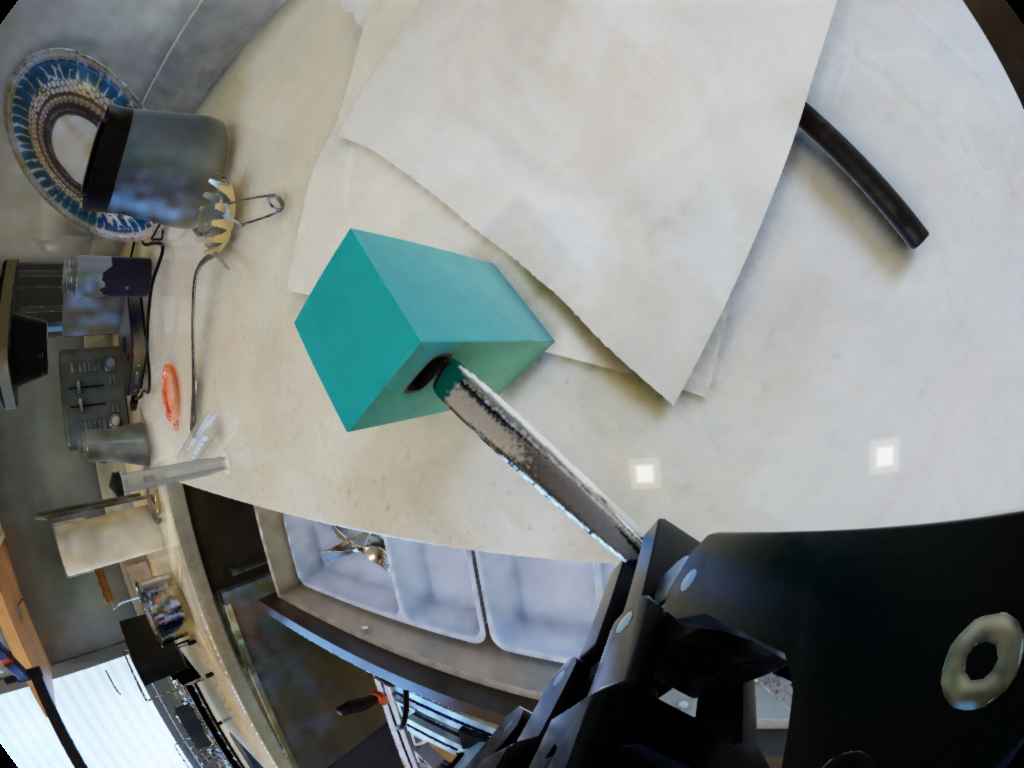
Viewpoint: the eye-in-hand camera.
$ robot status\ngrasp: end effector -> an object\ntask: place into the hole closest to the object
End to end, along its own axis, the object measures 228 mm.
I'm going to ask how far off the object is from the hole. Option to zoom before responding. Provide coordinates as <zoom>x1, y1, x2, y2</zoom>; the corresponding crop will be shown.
<zoom>360, 290, 560, 490</zoom>
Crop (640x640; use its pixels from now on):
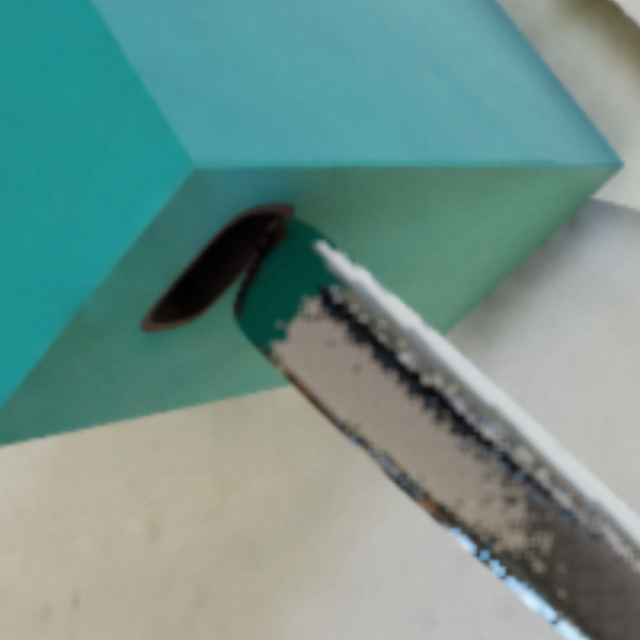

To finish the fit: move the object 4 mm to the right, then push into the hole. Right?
No. That move goes the wrong way. Tilt the object's rear end 11° to the left and 16° further from the camera, pivoting on its leading end. Move the object 4 mm to the left. Then push it straight in.
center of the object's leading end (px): (257, 262)
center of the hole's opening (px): (216, 269)
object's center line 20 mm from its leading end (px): (374, 371)
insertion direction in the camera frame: [-0.56, -0.79, 0.25]
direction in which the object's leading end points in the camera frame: [-0.67, -0.56, 0.48]
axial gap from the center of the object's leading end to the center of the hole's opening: 2 mm
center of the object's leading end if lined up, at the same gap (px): (225, 283)
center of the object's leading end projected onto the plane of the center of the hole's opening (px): (248, 247)
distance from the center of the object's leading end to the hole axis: 4 mm
